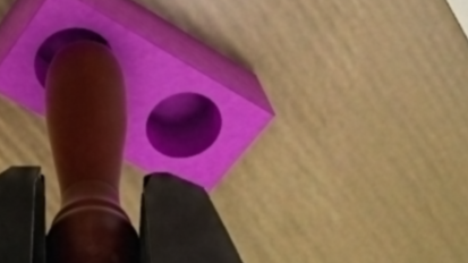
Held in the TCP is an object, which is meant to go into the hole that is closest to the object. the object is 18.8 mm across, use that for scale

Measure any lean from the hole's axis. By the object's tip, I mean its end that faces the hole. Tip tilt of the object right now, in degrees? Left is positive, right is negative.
-4.0°

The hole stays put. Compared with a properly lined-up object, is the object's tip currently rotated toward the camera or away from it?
The tip is rotated 4.2° toward the camera.

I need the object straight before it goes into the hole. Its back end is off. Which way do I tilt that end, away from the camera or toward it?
Toward the camera.

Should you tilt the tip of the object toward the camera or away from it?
away

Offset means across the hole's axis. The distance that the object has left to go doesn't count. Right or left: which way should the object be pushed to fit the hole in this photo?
It should be pushed to the left.

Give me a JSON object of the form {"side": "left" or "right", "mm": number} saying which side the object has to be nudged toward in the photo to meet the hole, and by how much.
{"side": "left", "mm": 2.2}
